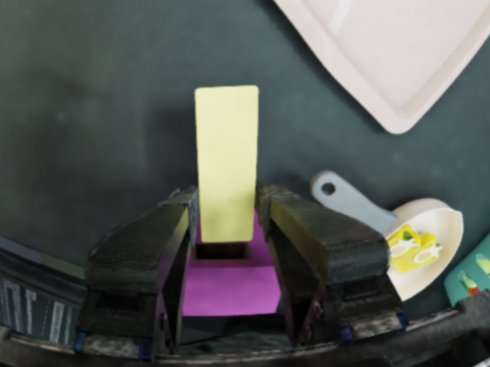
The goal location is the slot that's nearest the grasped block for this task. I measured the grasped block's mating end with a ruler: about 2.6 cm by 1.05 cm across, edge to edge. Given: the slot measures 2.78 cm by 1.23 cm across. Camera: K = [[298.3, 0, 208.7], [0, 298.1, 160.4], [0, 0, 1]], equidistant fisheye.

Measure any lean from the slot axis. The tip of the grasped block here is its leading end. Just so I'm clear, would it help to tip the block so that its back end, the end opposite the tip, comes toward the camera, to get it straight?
Yes
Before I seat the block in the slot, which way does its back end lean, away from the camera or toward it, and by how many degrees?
Away from the camera, by 5 degrees.
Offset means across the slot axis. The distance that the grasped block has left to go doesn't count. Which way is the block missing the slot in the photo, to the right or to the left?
It's missing it to the right.
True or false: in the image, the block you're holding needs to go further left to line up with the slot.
True
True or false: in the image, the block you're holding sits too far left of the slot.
False
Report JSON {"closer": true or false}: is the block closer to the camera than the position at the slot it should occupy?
{"closer": true}
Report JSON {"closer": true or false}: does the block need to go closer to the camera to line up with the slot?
{"closer": false}
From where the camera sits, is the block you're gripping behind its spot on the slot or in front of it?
In front
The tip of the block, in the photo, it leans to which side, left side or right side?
right
